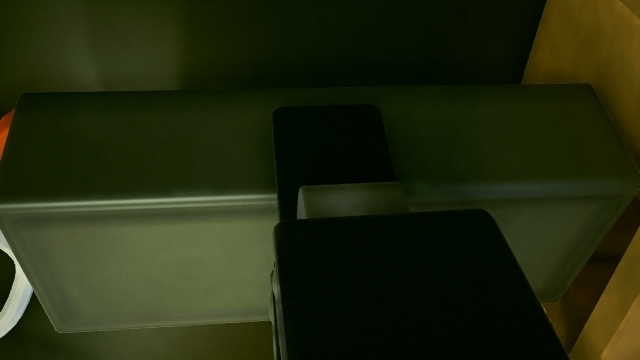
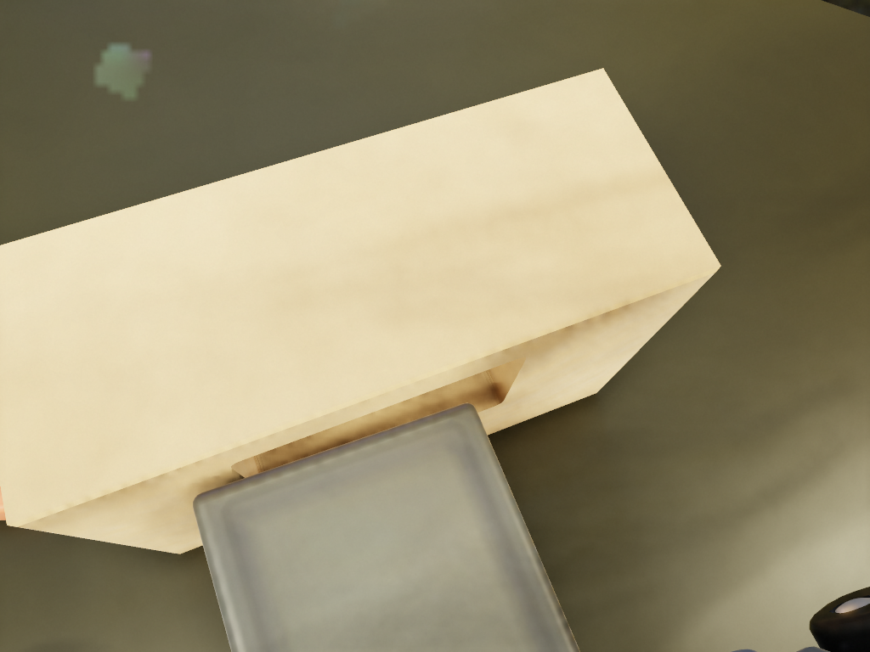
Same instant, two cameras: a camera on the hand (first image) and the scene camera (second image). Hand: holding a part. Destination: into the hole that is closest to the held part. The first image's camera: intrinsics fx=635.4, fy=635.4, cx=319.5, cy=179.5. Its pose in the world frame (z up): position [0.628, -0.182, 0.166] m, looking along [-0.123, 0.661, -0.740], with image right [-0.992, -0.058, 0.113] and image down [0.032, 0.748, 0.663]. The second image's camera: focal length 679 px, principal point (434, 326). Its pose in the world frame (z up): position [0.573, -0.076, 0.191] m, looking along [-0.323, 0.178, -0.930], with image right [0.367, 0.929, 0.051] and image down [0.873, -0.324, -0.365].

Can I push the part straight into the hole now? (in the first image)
Not yet. Twist the part 9° counterclockwise, as seen from its rear end. Move the part 10.4 mm down in the image and 5.1 mm away from the camera. Then slide it straight in.
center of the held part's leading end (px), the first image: (575, 199)
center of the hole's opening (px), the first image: (574, 241)
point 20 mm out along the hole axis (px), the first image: (498, 245)
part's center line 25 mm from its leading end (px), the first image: (476, 203)
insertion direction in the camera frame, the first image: [0.99, -0.03, 0.12]
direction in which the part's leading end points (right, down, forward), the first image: [0.99, -0.03, 0.12]
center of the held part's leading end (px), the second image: (335, 463)
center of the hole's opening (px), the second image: (386, 429)
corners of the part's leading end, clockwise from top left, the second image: (188, 494), (474, 397), (440, 440), (208, 523)
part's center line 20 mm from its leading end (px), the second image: (371, 566)
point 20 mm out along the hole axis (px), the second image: (424, 533)
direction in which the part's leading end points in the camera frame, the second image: [-0.37, -0.87, 0.32]
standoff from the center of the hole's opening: 1.7 mm
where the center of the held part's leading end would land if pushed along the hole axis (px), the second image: (332, 454)
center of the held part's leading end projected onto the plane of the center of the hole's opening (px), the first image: (581, 199)

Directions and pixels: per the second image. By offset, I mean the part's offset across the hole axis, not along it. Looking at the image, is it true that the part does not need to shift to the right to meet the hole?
No

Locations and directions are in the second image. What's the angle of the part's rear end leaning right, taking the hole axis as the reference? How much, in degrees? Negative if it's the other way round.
0

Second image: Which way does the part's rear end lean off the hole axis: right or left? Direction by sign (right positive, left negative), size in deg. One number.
0
